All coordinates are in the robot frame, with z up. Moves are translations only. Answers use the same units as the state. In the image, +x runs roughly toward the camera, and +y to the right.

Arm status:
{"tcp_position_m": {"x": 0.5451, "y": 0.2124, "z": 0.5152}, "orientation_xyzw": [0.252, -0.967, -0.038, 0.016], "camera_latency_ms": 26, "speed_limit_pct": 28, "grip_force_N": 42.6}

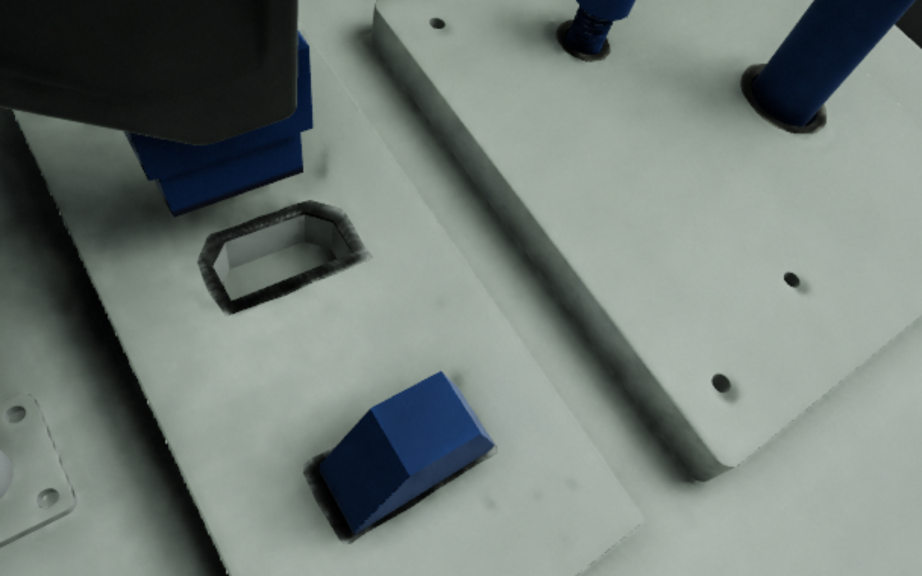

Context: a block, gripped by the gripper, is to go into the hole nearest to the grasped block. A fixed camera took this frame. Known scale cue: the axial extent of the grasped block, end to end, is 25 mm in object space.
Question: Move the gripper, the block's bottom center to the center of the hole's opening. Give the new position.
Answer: {"x": 0.5512, "y": 0.2196, "z": 0.5046}

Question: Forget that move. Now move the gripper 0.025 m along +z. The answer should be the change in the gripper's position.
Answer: {"x": 0.0000, "y": 0.0000, "z": 0.0250}
